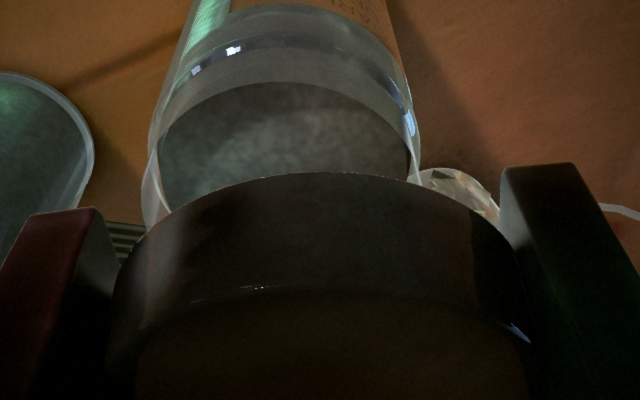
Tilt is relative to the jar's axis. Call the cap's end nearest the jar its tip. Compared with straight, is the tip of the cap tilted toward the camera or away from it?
The tip is tilted 11° toward the camera.
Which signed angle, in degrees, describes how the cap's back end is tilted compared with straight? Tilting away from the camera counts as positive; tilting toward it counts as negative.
+11°
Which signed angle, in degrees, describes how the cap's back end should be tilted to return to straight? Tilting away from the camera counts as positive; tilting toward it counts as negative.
-11°
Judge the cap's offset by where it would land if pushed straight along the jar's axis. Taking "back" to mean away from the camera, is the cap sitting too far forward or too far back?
too far forward
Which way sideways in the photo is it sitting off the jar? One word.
right
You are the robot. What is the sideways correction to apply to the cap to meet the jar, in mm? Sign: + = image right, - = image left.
-5 mm
